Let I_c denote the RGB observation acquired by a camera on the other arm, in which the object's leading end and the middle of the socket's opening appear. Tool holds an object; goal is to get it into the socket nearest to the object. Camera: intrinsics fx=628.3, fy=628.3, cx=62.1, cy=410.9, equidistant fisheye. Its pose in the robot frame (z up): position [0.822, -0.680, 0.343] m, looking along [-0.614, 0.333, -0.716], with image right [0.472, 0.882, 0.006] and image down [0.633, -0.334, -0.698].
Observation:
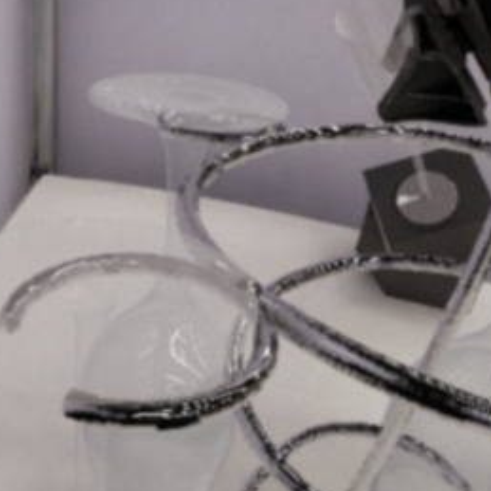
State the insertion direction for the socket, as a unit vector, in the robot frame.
[0.00, 0.63, -0.78]
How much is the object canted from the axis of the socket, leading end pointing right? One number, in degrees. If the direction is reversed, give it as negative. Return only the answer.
2.2
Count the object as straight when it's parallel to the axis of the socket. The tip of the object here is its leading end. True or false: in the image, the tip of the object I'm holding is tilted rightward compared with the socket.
True
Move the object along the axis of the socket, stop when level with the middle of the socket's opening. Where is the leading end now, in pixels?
(427, 200)
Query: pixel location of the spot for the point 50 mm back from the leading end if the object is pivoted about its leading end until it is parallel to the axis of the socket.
(420, 160)
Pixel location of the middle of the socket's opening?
(423, 196)
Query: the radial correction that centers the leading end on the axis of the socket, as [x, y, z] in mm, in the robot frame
[-5.0, 1.2, 1.0]
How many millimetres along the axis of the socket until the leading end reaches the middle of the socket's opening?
Hard to tell at this size: probably 0 to 43 mm. A closer look would help.
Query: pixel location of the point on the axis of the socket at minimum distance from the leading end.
(423, 193)
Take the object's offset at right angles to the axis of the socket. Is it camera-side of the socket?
Yes.
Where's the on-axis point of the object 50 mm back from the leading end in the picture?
(418, 162)
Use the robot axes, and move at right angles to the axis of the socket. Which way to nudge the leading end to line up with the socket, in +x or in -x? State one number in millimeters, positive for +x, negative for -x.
-5
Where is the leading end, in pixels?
(426, 197)
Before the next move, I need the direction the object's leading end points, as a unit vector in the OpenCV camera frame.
[0.59, 0.30, 0.75]
